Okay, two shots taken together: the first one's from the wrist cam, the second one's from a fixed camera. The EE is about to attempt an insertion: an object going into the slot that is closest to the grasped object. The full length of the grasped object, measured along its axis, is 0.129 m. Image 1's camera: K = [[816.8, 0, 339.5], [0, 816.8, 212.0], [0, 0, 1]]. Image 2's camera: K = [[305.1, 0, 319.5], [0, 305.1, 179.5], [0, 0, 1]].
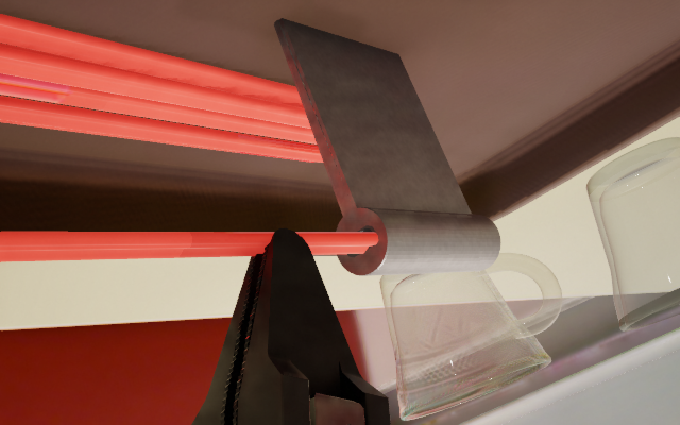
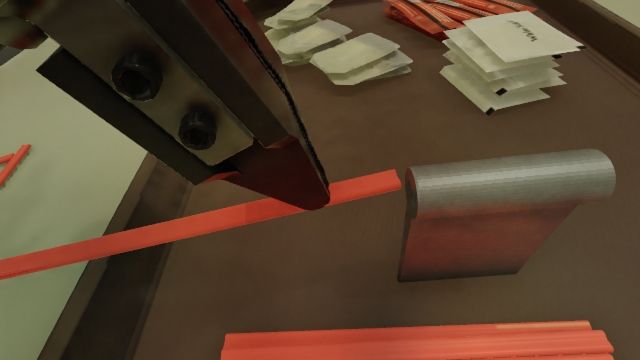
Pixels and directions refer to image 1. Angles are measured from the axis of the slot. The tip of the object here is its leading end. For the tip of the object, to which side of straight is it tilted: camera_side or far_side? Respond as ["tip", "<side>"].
["tip", "camera_side"]

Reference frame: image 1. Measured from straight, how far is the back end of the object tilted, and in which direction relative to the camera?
8°, away from the camera

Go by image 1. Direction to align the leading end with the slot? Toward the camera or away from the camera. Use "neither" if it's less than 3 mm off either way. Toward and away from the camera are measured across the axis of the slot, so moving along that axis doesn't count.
away

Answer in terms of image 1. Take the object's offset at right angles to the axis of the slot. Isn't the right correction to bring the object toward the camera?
No

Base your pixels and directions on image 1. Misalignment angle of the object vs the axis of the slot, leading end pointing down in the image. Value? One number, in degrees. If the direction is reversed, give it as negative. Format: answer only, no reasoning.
-1
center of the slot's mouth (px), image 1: (360, 241)
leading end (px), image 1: (367, 242)
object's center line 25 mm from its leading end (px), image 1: (268, 243)
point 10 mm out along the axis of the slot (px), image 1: (328, 241)
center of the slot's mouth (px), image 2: (410, 193)
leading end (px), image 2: (397, 178)
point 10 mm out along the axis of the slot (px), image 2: (373, 196)
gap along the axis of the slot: 3 mm
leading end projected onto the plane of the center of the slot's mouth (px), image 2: (408, 177)
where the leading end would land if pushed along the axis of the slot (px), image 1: (376, 243)
